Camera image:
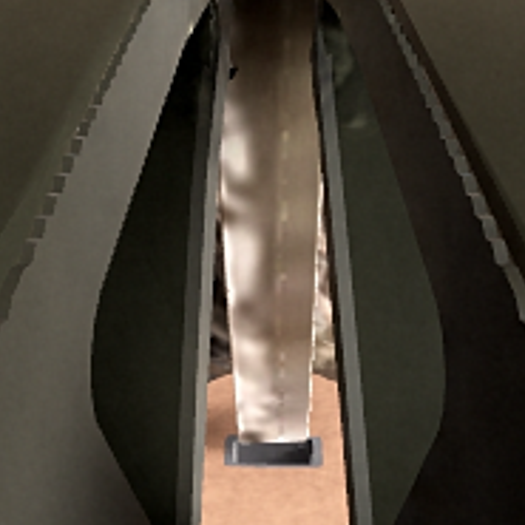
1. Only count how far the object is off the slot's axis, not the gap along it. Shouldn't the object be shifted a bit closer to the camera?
No

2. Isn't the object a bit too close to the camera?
Yes

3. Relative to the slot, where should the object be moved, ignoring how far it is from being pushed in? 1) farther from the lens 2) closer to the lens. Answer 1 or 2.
1
